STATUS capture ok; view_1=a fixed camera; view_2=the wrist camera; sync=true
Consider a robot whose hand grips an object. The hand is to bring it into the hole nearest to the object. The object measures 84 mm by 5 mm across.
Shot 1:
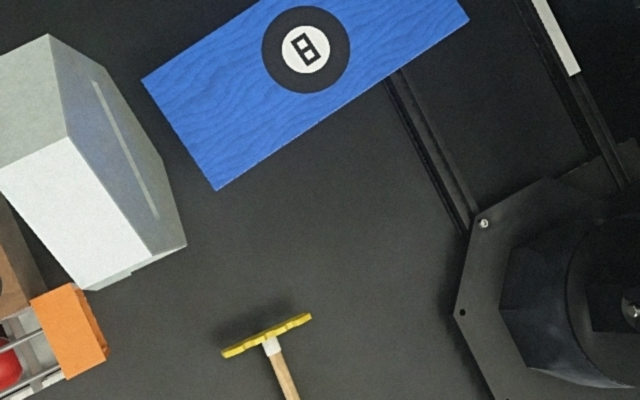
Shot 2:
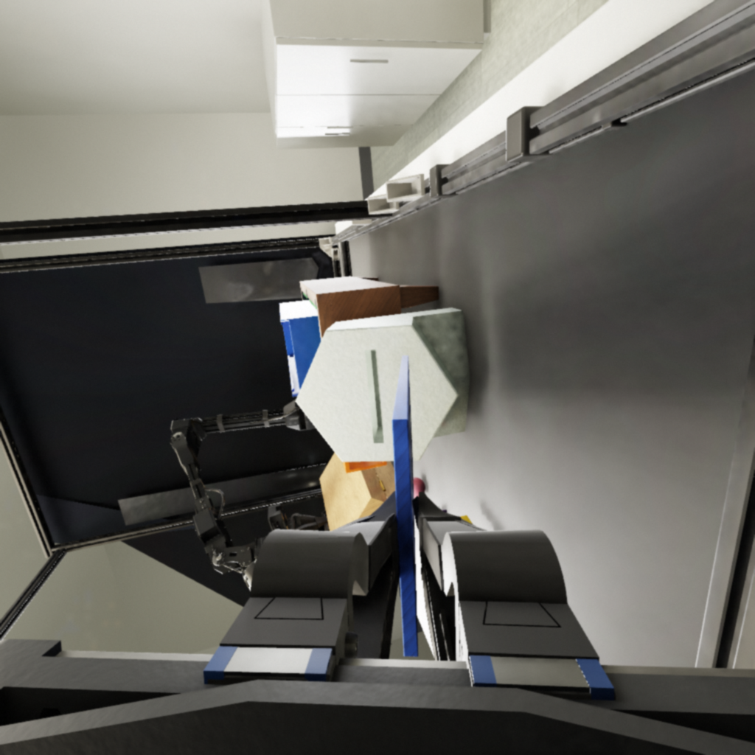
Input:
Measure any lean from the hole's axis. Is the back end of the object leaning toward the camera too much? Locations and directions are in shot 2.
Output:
Yes
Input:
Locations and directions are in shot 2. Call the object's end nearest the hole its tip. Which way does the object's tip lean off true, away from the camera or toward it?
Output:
Away
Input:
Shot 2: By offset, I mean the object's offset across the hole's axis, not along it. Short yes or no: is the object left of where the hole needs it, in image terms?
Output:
No
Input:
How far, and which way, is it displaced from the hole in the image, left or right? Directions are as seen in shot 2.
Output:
29 mm right
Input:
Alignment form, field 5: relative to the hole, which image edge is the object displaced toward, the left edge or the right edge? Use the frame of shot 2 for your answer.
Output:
Right edge
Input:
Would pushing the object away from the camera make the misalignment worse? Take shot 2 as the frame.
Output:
No
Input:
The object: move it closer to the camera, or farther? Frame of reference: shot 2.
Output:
Farther
